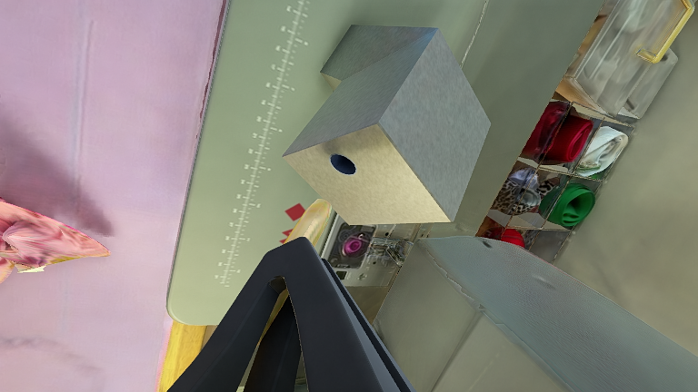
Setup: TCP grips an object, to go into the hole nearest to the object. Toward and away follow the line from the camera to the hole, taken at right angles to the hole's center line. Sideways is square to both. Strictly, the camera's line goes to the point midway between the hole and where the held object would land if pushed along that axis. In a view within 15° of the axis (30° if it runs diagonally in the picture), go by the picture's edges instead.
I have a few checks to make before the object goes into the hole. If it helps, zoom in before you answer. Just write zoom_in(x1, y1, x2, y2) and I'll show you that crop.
zoom_in(270, 120, 400, 250)
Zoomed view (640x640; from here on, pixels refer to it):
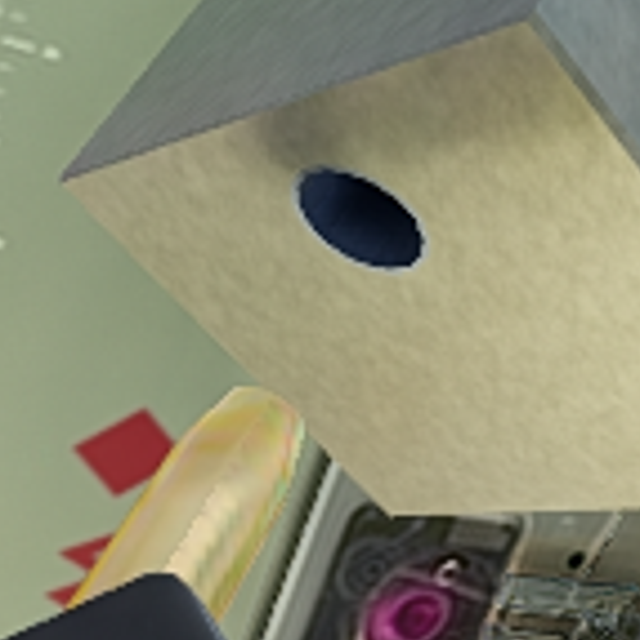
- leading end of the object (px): (272, 404)
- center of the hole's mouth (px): (359, 221)
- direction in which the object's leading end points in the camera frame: [0.42, -0.74, 0.53]
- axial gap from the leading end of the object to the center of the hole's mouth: 14.6 mm
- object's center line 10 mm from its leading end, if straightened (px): (201, 513)
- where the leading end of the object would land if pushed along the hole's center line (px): (365, 261)

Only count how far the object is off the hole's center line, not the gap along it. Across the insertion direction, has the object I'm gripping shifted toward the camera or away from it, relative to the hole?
It has shifted away from the camera.

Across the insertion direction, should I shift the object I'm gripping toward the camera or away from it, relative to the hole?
I should shift it toward the camera.
